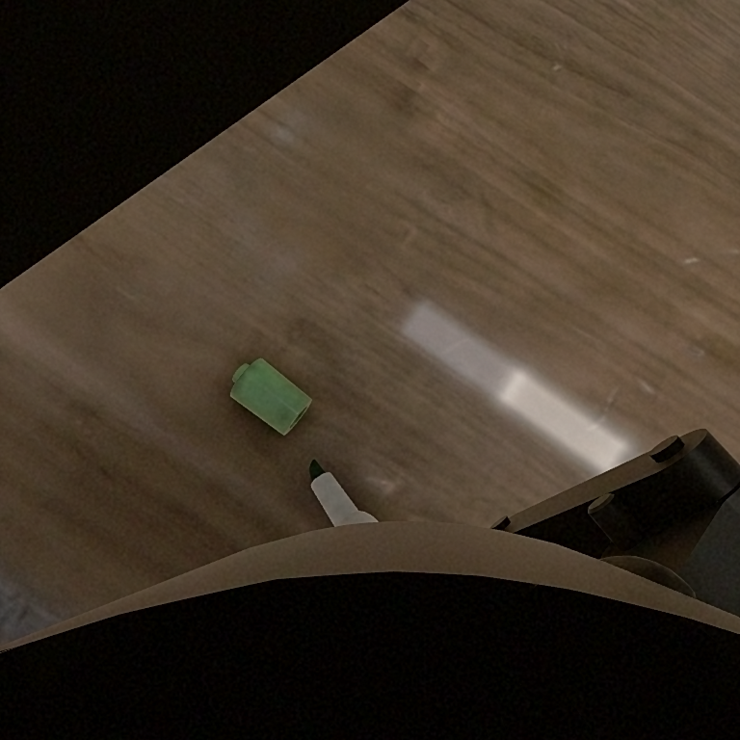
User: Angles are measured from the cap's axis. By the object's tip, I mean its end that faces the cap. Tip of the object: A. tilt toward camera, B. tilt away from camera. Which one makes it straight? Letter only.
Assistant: A
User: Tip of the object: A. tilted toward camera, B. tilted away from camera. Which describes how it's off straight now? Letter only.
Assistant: B
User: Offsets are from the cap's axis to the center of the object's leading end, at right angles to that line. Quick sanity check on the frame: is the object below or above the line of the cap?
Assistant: Below
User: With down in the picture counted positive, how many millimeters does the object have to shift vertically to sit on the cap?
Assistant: -9 mm
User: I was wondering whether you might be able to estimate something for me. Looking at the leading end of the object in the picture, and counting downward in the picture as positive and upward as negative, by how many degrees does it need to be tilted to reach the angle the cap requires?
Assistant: +17°
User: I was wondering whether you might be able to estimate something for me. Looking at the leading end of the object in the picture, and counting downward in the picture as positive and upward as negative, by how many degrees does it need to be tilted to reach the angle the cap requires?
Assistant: +17°
